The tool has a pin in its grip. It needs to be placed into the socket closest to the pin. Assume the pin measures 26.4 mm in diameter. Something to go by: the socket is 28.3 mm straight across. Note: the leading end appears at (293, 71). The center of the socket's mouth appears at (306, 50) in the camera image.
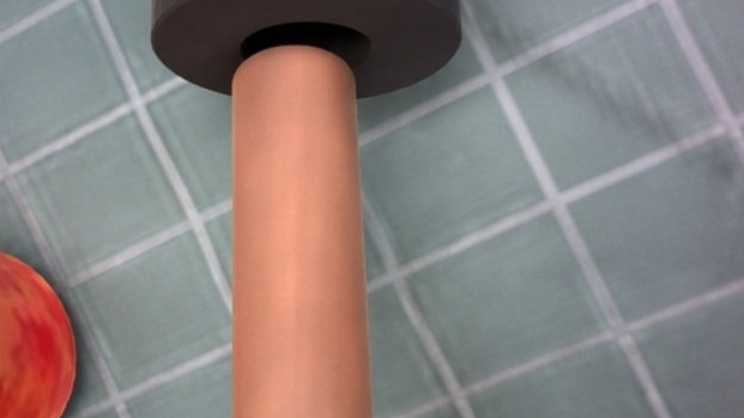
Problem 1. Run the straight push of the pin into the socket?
Not yet. Swing the pin's back end 9° farther from the camera, pivoting on its leading end. Move the pin 2.9 mm right and 4.5 mm closer to the camera. Then slide it straight in.
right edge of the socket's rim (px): (373, 50)
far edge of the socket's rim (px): (306, 76)
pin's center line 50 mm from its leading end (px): (299, 293)
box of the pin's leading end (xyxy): [236, 40, 350, 99]
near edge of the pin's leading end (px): (292, 39)
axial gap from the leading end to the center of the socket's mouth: 2.8 mm
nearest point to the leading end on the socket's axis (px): (306, 63)
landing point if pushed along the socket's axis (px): (293, 59)
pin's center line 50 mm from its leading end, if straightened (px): (295, 301)
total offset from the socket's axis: 5.3 mm
